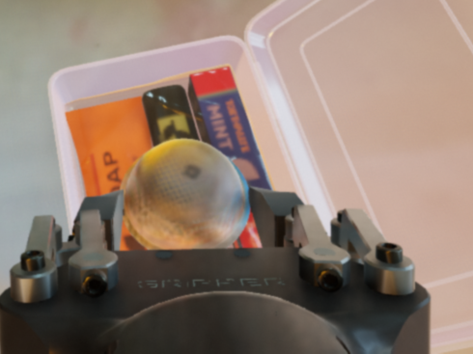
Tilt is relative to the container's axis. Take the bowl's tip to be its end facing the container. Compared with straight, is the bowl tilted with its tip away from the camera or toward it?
It's tilted with its tip toward the camera.
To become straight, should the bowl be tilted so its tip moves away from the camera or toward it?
It should be tilted so its tip moves away from the camera.
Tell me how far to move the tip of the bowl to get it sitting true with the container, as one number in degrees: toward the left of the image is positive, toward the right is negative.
3°
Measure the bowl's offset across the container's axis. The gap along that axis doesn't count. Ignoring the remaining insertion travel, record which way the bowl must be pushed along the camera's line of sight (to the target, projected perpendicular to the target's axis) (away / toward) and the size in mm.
Away, 4.4 mm
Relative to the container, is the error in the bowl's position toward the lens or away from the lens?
Toward the lens
